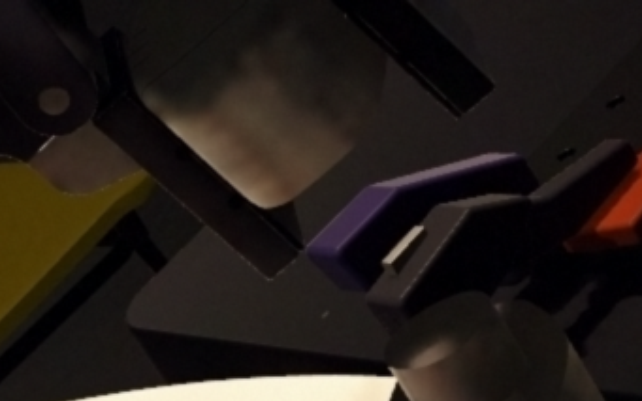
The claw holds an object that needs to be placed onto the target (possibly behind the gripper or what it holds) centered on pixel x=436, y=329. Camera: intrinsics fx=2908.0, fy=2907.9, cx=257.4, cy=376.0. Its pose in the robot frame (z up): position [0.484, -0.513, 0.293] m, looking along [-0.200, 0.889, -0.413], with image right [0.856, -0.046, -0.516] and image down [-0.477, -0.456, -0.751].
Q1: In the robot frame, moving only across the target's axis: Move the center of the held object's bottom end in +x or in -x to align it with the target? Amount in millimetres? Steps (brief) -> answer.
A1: Move right ≈ -2.3 mm, along [0.99, 0.15, 0.00]
Move away from the camera ≈ -0.2 mm, along [-0.15, 0.99, 0.00]
x: -2.3 × 0.99 + -0.2 × -0.15 = -2.2 mm
Answer: -x, 2.2 mm

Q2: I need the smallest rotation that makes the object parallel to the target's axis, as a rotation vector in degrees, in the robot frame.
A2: [-7, 12, 0]

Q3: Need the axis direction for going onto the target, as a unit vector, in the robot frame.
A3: [0.00, 0.00, -1.00]

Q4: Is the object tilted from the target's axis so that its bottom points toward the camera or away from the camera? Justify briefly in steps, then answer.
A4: If it were straight, the object would be seen about 70° from end-on
It's seen about 65° from end-on
Its tail end leans 70 - 65 = 5° toward the camera, so its bottom points away from the camera
Answer: Away

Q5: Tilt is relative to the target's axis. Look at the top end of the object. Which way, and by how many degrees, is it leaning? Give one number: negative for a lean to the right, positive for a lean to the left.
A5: +13°

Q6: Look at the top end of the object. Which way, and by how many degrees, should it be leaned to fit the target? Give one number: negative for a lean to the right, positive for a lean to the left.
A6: -13°

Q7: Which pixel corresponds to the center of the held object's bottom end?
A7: x=304, y=96

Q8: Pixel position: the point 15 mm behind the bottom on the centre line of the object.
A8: x=233, y=29

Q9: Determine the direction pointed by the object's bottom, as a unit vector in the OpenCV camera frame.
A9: [0.67, 0.57, 0.47]

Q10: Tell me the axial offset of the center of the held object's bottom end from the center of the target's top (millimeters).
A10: 41.9 mm

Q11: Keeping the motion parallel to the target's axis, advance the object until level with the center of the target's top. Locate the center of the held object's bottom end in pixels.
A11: x=449, y=320
